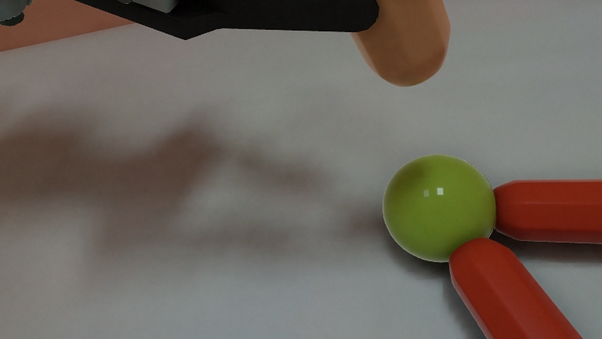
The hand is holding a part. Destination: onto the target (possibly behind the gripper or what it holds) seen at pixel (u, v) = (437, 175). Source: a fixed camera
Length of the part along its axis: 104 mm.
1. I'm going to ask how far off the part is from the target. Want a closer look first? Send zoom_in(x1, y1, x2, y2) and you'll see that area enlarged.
zoom_in(340, 0, 570, 230)
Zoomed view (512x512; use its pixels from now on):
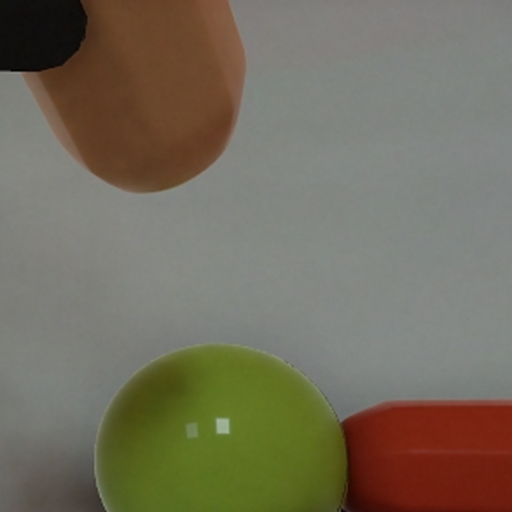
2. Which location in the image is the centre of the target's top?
(216, 390)
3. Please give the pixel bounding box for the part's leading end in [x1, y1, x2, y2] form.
[129, 227, 375, 414]
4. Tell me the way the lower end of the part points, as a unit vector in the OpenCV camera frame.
[0.52, 0.59, 0.62]
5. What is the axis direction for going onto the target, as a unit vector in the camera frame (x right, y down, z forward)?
[0.26, 0.62, 0.74]
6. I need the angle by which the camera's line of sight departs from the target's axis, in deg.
37.2
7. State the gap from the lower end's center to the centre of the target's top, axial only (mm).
10.7
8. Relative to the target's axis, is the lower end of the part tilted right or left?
Right
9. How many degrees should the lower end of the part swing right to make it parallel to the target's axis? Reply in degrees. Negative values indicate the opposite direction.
-16.7
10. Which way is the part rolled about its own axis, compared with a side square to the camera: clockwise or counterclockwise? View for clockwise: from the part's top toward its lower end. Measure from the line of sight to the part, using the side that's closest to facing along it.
Counterclockwise
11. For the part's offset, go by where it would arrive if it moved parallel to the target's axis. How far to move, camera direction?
3.6 mm toward the camera.
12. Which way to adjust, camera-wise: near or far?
Near.
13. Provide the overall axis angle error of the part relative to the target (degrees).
16.7
